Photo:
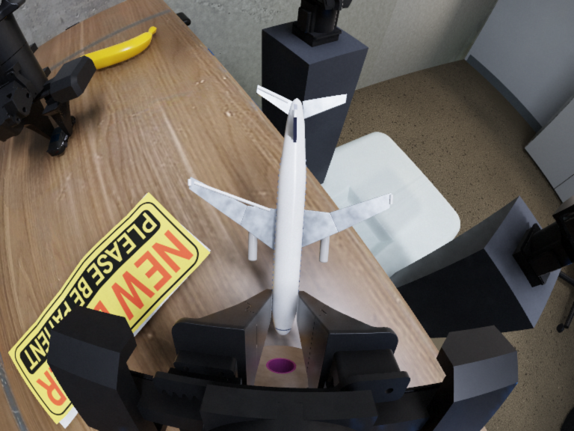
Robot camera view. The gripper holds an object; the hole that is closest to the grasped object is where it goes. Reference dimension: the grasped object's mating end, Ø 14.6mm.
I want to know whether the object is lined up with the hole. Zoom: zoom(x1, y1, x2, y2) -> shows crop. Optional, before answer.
zoom(210, 210, 390, 390)
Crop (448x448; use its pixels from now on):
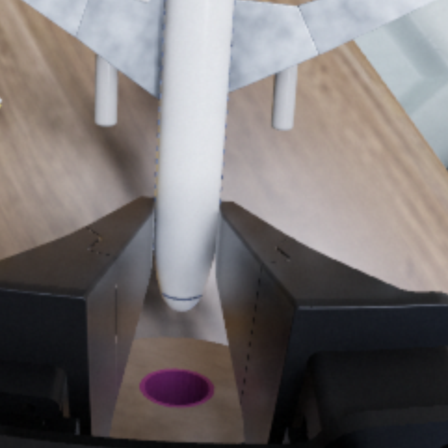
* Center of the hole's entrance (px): (177, 387)
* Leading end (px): (180, 310)
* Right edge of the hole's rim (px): (209, 389)
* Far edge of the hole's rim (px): (178, 371)
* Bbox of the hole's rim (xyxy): [144, 371, 209, 404]
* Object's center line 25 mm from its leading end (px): (184, 221)
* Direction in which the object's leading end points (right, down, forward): [-0.05, 0.99, 0.09]
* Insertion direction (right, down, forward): [-0.06, 1.00, 0.03]
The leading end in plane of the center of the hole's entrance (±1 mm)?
No
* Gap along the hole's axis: 25.8 mm
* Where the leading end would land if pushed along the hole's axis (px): (175, 392)
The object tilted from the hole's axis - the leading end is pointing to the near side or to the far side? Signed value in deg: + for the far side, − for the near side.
3
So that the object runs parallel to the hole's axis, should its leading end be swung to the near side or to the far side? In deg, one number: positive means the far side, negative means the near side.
-3
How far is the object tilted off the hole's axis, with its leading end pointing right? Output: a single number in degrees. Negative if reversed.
0
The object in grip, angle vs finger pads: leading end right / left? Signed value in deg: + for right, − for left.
1
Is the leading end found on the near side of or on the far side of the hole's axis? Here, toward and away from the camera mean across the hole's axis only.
Near side
